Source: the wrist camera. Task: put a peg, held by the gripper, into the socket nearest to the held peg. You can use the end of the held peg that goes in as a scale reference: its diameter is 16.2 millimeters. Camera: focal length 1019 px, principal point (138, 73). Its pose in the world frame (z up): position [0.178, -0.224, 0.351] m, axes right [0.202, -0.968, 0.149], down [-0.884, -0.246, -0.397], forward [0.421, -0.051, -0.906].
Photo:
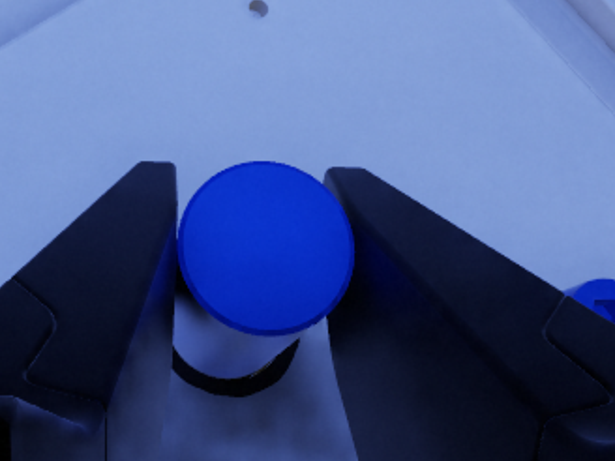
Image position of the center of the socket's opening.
(228, 320)
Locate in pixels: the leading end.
(225, 317)
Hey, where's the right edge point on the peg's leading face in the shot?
(284, 318)
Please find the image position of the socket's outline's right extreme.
(285, 321)
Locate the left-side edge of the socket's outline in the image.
(170, 318)
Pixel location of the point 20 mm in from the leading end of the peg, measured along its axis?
(237, 294)
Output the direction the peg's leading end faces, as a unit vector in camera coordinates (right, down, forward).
[0.01, 0.36, 0.93]
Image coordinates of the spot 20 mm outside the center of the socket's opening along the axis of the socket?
(264, 292)
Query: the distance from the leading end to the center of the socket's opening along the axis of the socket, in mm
10
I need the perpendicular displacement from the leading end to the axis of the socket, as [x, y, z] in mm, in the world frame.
[2.1, -2.5, 0.0]
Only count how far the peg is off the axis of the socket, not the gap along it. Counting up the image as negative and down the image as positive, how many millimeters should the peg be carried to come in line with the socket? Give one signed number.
-2 mm
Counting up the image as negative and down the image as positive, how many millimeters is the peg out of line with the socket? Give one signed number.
+2 mm
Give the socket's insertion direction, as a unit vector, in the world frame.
[0.00, 0.00, -1.00]
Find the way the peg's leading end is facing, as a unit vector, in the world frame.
[0.08, -0.14, -0.99]
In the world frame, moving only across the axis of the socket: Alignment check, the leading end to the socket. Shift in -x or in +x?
+x
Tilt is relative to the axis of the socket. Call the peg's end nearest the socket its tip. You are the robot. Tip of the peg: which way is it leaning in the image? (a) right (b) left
a
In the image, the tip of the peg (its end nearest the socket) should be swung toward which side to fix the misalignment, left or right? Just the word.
left
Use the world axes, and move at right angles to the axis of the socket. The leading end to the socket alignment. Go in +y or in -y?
-y
